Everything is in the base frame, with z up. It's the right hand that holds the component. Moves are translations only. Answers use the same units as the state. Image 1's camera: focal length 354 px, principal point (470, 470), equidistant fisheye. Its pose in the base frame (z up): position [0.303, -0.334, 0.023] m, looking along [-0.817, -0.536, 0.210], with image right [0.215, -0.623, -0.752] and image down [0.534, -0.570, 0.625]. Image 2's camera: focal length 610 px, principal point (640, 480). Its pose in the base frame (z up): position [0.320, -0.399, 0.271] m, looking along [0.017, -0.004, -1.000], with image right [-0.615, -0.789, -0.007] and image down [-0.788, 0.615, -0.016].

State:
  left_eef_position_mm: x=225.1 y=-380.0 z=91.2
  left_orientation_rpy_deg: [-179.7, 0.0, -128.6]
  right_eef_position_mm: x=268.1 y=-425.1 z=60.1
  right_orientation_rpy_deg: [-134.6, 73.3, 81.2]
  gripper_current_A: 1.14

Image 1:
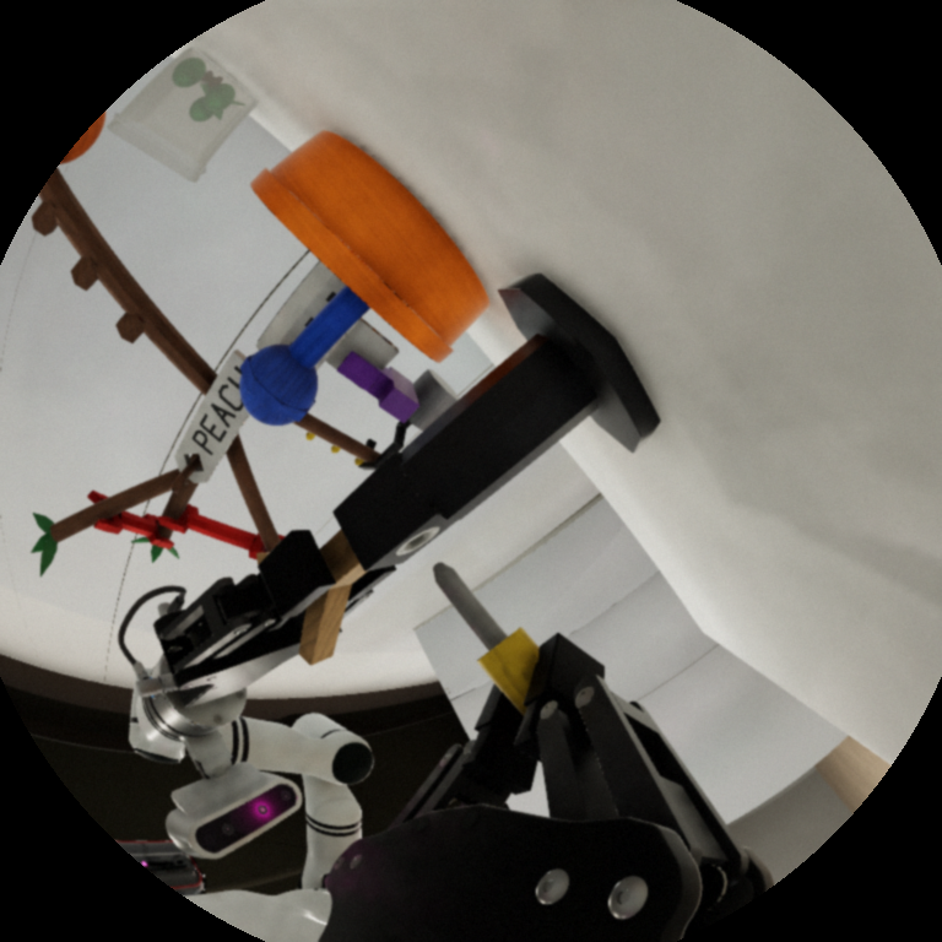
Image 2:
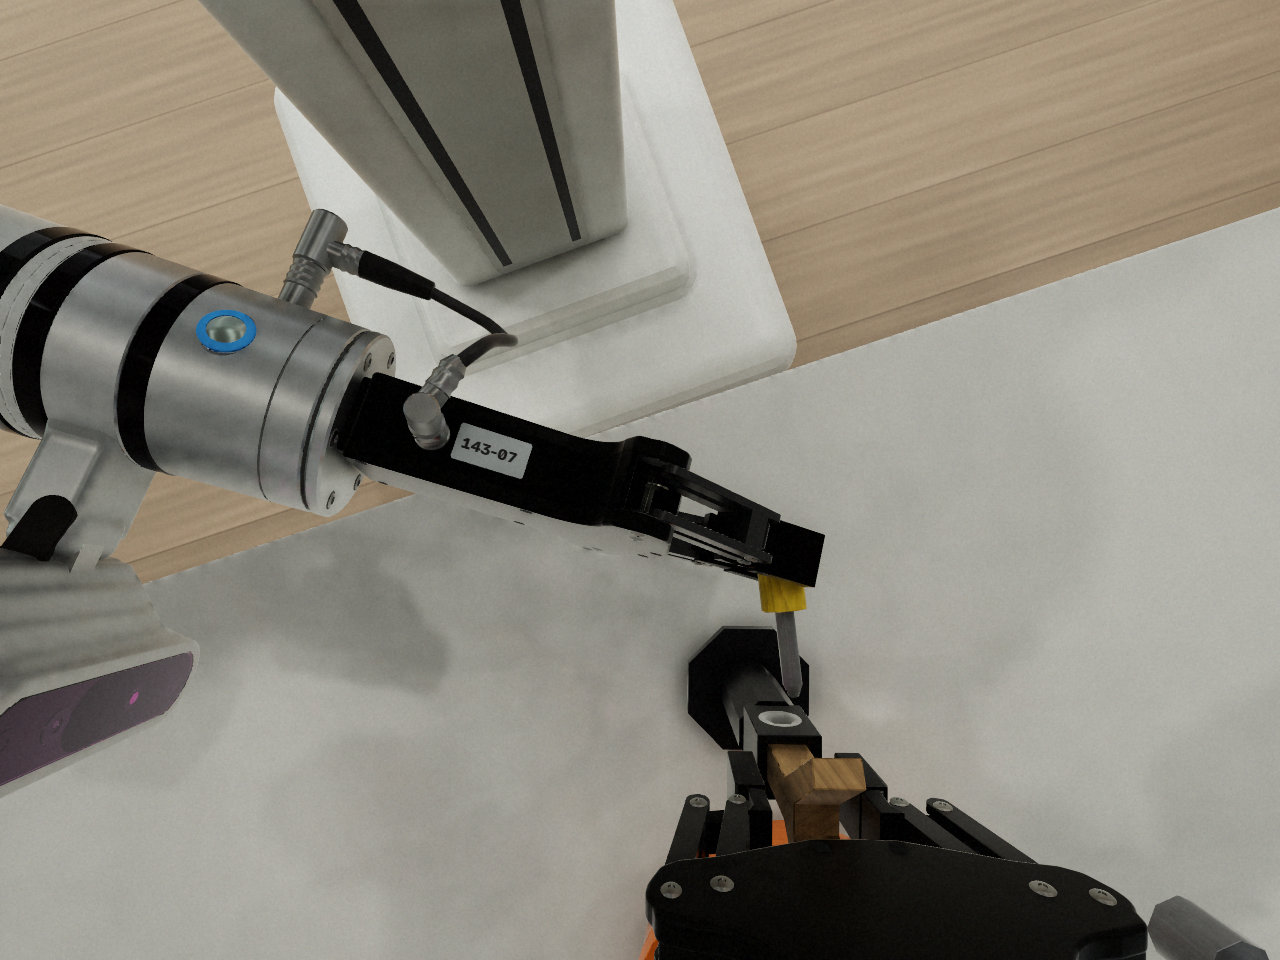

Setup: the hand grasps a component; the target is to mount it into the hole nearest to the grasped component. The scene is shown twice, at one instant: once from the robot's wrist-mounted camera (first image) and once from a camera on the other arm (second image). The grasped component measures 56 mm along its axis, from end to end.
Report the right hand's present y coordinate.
-425.1 mm
